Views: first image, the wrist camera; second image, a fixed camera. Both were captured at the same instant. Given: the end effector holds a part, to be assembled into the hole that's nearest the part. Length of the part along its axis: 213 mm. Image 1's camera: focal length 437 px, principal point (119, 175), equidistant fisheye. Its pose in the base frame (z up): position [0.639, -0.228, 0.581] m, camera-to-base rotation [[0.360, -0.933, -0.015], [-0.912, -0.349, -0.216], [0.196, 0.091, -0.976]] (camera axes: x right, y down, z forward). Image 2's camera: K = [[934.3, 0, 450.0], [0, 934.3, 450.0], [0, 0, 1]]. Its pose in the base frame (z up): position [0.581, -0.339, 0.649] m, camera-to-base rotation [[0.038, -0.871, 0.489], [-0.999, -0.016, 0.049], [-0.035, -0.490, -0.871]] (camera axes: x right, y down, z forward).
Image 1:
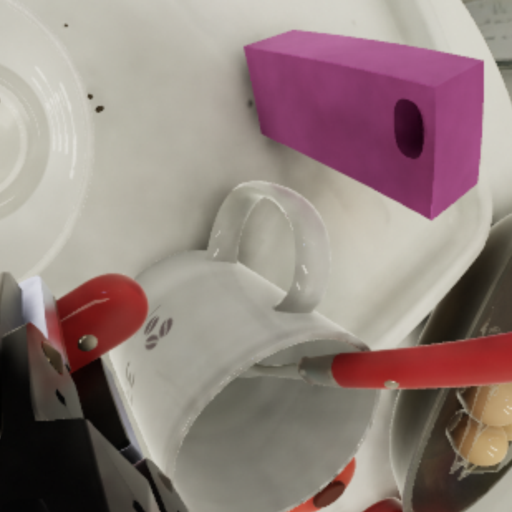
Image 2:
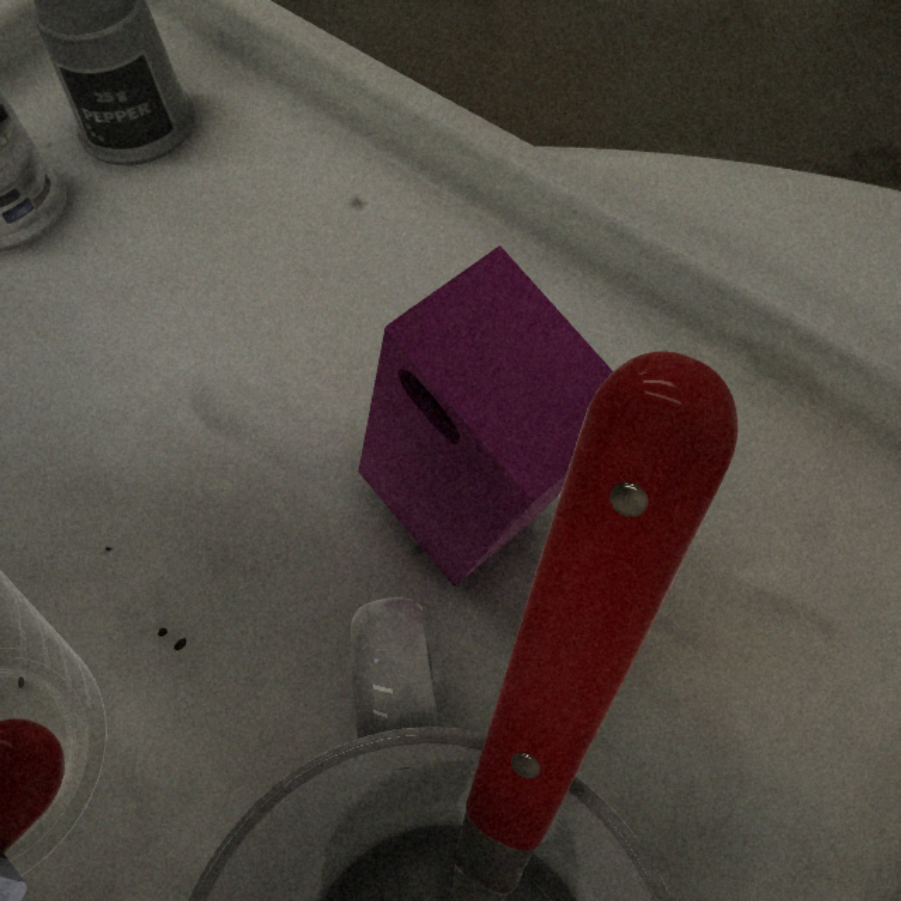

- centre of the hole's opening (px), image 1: (408, 129)
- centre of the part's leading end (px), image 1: (142, 288)
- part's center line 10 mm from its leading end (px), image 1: (106, 312)
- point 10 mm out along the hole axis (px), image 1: (388, 141)
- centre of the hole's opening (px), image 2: (428, 406)
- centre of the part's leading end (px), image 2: (50, 730)
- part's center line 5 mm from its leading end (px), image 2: (27, 754)
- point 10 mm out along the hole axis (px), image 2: (390, 435)
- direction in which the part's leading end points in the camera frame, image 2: [0.64, -0.68, 0.37]
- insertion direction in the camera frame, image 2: [0.75, -0.59, 0.30]
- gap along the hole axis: 89.9 mm
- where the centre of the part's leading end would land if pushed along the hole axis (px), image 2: (447, 426)
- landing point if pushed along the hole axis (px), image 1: (409, 146)

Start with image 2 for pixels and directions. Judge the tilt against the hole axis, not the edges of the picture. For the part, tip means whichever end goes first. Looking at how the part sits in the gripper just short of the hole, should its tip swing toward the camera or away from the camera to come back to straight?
Its tip should swing 4.8° toward the camera.

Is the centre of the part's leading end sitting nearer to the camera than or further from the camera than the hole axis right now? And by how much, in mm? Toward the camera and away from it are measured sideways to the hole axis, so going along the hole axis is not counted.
1.4 mm nearer

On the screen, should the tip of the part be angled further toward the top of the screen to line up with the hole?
No

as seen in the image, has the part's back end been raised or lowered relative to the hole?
it's been lowered.
